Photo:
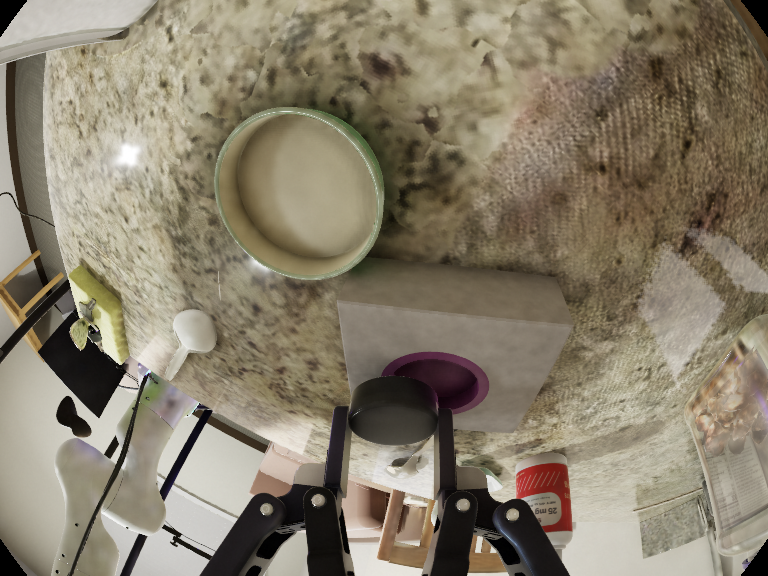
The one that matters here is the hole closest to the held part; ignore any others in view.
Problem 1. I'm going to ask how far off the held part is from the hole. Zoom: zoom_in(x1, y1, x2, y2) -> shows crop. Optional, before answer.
zoom_in(260, 250, 500, 490)
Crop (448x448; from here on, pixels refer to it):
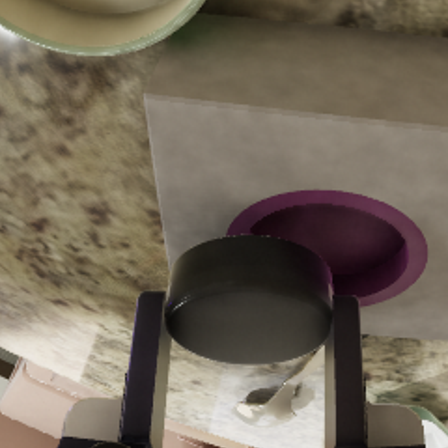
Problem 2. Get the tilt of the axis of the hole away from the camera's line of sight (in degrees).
55°
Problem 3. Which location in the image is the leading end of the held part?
[250, 282]
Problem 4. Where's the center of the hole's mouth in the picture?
[325, 257]
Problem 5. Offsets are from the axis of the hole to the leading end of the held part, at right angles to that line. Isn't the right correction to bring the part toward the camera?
Yes
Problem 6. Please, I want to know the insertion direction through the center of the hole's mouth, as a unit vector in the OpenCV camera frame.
[0.19, -0.59, 0.78]
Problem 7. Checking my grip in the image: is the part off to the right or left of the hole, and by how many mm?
Left, 17.4 mm
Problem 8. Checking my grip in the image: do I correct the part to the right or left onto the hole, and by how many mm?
Right, 17.4 mm
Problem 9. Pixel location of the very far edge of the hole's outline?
[315, 299]
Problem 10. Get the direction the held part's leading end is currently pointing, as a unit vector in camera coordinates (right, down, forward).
[0.04, -0.59, 0.81]
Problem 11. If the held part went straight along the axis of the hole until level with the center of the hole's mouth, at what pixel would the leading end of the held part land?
[255, 256]
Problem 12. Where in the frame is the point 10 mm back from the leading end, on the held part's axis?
[249, 316]
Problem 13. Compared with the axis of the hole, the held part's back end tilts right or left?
right
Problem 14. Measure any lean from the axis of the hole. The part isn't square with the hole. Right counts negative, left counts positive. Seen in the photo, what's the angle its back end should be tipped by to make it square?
8°
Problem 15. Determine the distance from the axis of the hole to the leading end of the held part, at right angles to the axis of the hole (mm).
17.8 mm
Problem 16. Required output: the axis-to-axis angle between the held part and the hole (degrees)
8°
